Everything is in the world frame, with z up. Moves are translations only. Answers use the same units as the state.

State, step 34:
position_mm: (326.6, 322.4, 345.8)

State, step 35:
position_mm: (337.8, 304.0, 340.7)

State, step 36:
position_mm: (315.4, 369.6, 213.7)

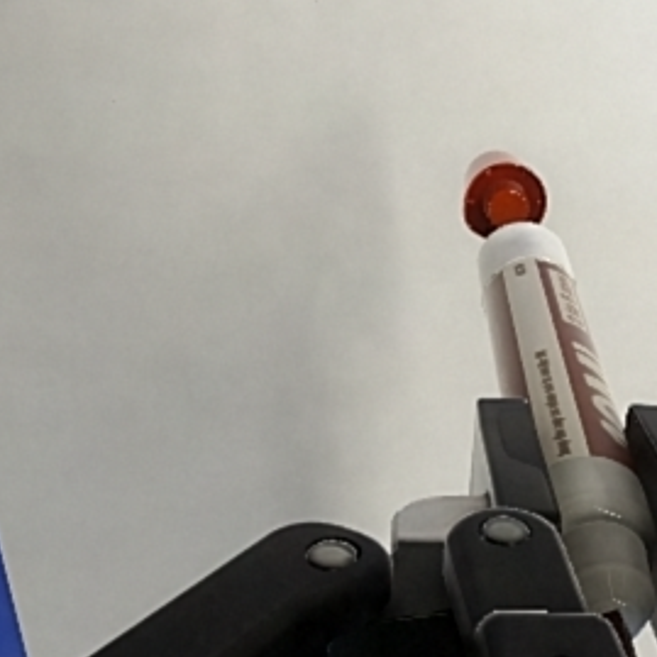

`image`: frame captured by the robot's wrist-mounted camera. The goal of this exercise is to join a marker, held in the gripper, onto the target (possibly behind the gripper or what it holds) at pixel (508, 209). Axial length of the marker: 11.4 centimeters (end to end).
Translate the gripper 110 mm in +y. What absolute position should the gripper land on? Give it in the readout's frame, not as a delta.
(315.4, 479.6, 213.7)
